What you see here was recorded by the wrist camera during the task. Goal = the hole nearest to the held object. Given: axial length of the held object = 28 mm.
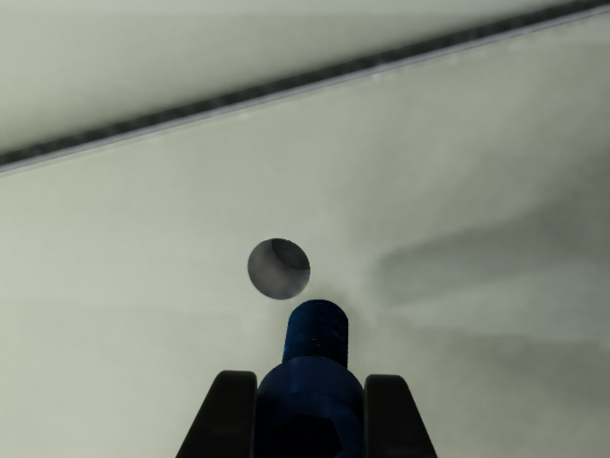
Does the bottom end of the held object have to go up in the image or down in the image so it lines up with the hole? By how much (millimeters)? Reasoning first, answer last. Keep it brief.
Leading end at (318, 325), hole at (278, 269)
Gap along the axis ≈ 9.6 mm
Pushed straight in, it lands at (331, 301)
Its miss has a component of 29.4 px down in the image
Scale that way ≈ 6.65 px/mm
Offset = 29.4 / 6.65 = 4.4 mm
So: up, 4.4 mm
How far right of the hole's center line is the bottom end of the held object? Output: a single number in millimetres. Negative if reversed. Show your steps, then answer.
Leading end at (318, 325), hole at (278, 269)
Gap along the axis ≈ 9.6 mm
Pushed straight in, it lands at (331, 301)
Its miss has a component of 51.9 px right
Scale that way ≈ 6.87 px/mm
Offset = 51.9 / 6.87 = 7.6 mm
So: +7.6
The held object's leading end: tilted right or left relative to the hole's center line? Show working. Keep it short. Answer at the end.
Leading end at (318, 325)
20 mm back along its center line: (311, 402)
If it were straight, that would be at (284, 386)
The difference has a component of 25.7 px right
At about 8.59 px/mm, that's 25.7 / 8.59 = 3.0 mm
Its rear end leans asin(3.0 / 20) = 9° that way, so its leading end points left
So: left
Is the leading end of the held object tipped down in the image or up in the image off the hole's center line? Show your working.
Leading end at (318, 325)
20 mm back along its center line: (311, 402)
If it were straight, that would be at (284, 386)
The difference has a component of 14.6 px down in the image
At about 7.98 px/mm, that's 14.6 / 7.98 = 1.8 mm
Its rear end leans asin(1.8 / 20) = 5° that way, so its leading end points up in the image
So: up
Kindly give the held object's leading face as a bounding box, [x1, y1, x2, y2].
[288, 297, 348, 352]
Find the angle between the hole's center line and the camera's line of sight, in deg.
22°
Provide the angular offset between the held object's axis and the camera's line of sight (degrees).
26°
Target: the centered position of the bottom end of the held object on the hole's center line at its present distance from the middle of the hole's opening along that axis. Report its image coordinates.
(262, 290)
